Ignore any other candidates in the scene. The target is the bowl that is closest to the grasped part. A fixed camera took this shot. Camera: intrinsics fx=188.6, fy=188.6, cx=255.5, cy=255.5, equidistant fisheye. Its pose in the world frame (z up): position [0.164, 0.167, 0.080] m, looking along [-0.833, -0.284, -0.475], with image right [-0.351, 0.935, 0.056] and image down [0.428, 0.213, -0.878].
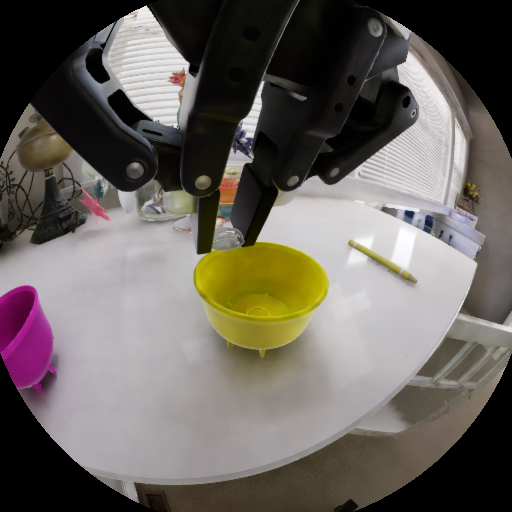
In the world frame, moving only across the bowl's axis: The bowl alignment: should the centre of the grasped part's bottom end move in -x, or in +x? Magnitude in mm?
+x, 7 mm
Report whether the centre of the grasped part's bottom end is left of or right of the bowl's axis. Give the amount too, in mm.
Left, 17 mm
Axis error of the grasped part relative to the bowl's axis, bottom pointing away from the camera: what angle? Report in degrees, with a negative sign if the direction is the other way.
-3.1
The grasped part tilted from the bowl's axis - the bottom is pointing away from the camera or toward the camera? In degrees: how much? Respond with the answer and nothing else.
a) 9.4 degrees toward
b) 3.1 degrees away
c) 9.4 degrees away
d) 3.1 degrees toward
d
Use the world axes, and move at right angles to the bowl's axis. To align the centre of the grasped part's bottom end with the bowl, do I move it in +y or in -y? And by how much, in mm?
+y, 22 mm
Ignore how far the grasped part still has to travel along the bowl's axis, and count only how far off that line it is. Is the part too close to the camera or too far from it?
Too far
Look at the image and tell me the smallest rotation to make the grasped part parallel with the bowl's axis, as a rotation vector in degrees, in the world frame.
[-2, 2, 0]
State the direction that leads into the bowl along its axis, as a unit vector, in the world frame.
[0.00, 0.00, -1.00]
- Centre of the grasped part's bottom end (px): [225, 244]
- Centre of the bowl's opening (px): [262, 268]
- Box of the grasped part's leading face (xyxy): [206, 238, 243, 252]
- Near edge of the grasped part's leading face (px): [223, 252]
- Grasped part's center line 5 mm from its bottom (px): [224, 235]
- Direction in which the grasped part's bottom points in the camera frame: [-0.03, 0.90, 0.43]
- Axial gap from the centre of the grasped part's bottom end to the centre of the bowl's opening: 4 mm
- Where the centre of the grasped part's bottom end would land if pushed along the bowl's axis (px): [225, 252]
